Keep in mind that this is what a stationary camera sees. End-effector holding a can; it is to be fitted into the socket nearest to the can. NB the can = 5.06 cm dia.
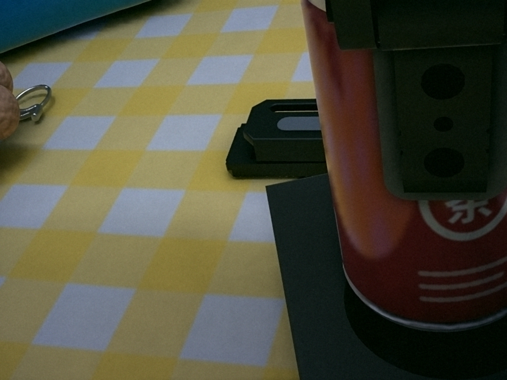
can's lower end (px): (438, 257)
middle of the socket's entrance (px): (444, 293)
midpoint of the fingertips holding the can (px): (445, 86)
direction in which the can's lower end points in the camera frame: [0.19, 0.75, 0.63]
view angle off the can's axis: 43°
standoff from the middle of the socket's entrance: 1.3 mm
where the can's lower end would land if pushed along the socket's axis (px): (438, 260)

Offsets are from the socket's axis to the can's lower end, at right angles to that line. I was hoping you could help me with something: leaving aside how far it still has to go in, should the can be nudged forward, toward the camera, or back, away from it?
forward

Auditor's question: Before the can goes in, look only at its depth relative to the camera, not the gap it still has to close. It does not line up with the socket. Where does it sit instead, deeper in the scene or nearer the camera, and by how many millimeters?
Deeper in the scene, 11.2 mm

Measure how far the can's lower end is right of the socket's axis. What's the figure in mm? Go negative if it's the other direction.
-1.5

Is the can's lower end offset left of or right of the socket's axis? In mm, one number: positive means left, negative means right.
1.5

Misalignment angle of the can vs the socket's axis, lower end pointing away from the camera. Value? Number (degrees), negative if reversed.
0
